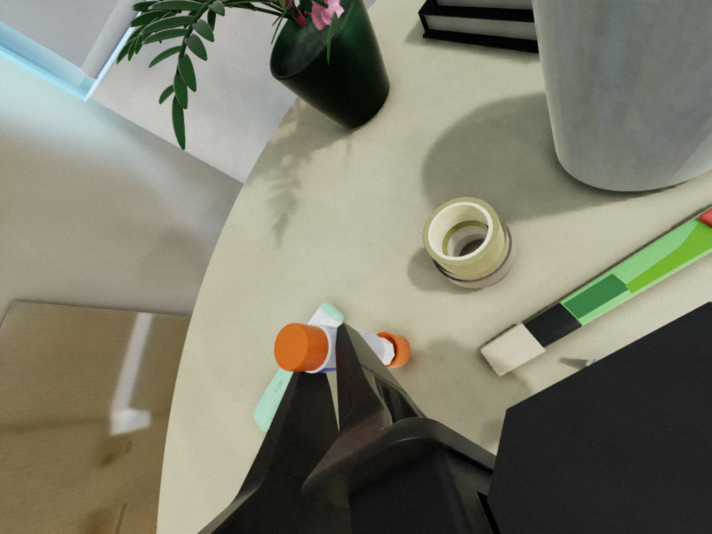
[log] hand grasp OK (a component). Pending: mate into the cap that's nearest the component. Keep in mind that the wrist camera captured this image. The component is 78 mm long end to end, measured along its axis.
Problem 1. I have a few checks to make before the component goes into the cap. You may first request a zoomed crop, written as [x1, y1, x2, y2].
[340, 300, 440, 400]
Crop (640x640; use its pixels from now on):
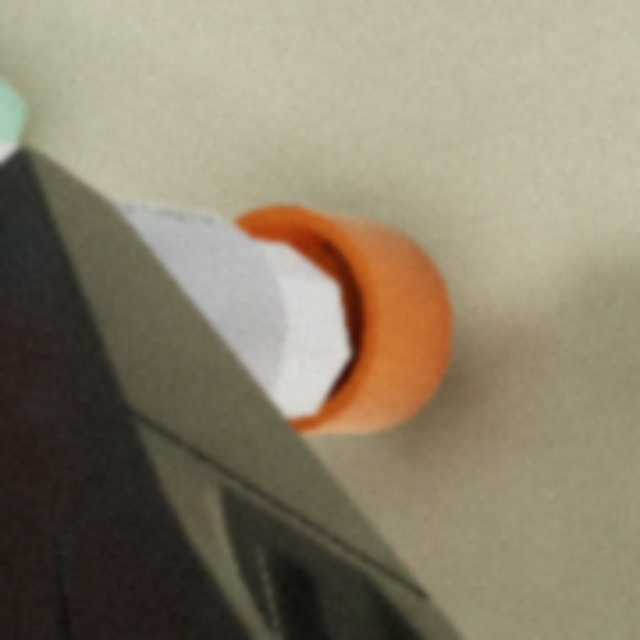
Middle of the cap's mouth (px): (279, 318)
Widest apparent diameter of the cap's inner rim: 195 px
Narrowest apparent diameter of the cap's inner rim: 165 px
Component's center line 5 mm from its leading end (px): (246, 332)
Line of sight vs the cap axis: 28°
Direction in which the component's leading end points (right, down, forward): [0.54, 0.27, 0.80]
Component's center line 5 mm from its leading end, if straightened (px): (245, 332)
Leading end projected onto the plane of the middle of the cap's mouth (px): (283, 334)
